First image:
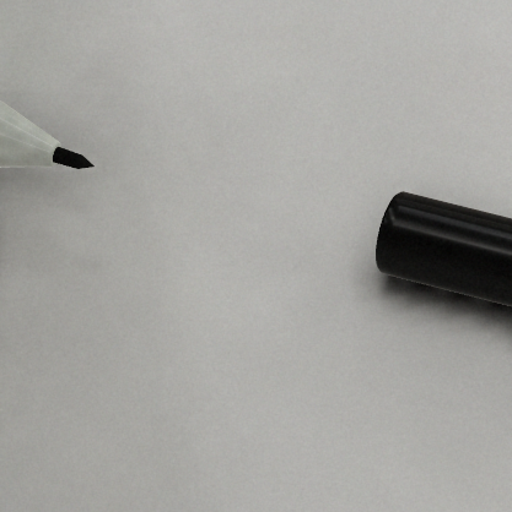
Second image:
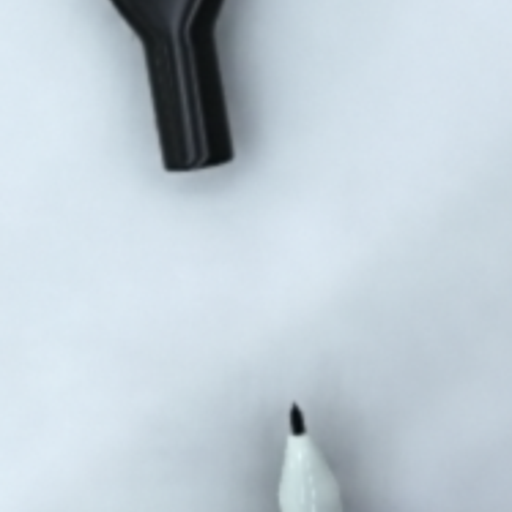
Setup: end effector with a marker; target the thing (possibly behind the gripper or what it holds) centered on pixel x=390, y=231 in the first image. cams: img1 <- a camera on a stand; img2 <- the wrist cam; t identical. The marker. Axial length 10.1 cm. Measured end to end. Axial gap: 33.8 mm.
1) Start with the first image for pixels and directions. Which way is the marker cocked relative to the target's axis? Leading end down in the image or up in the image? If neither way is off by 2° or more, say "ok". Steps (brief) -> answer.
Leading end at (95, 166)
10 mm back along its center line: (17, 142)
If it were straight, that would be at (17, 147)
The difference has a component of 4.5 px up in the image
At about 8.47 px/mm, that's 4.5 / 8.47 = 0.5 mm
Its tail end leans asin(0.5 / 10) = 3° that way, so its leading end points down in the image
Answer: down

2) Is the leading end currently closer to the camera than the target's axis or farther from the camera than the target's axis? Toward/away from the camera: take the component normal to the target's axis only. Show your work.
The first image: leading end at (95, 166), target at (390, 231)
The second image: leading end at (293, 400), target at (199, 164)
Let g be the gap along the axis, d the offset away from the first image's camera, and s the offset downward in the first image
s ≈ 1.0 mm
In the first image it looks 35.3 mm out along the axis: 0.96 g - 0.28 d = 35.3
In the second image it looks 7.1 mm across the axis (right is positive): -0.6 d + 0.8 s = 7.1
Solving: g = 33.7 mm, d = -10.5 mm
Answer: closer

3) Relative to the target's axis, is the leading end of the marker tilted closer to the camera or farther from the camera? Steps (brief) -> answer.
Leading end at (95, 166)
10 mm back along its center line: (17, 142)
If it were straight, that would be at (17, 147)
The difference has a component of 2.2 px closer to the camera
At about 3.52 px/mm, that's 2.2 / 3.52 = 0.6 mm
Its tail end leans asin(0.6 / 10) = 3° that way, so its leading end points farther from the camera
Answer: farther
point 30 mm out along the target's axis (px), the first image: (158, 173)
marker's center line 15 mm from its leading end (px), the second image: (309, 496)
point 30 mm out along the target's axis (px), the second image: (235, 366)
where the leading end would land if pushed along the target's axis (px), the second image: (254, 163)
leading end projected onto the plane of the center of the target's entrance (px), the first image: (363, 234)
